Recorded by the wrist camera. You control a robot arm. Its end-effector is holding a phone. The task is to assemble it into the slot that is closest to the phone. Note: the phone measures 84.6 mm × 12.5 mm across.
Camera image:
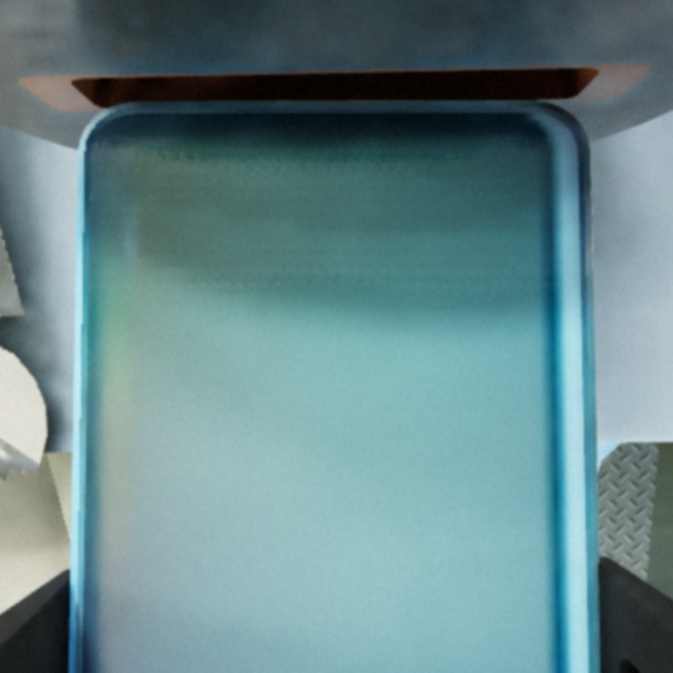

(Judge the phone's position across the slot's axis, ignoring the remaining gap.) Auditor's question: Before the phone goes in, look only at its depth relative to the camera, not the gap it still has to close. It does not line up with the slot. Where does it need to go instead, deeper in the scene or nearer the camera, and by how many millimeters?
Nearer the camera, 1.7 mm

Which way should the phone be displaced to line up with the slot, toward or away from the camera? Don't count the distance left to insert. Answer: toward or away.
toward

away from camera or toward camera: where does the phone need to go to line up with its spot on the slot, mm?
toward camera, 1.7 mm
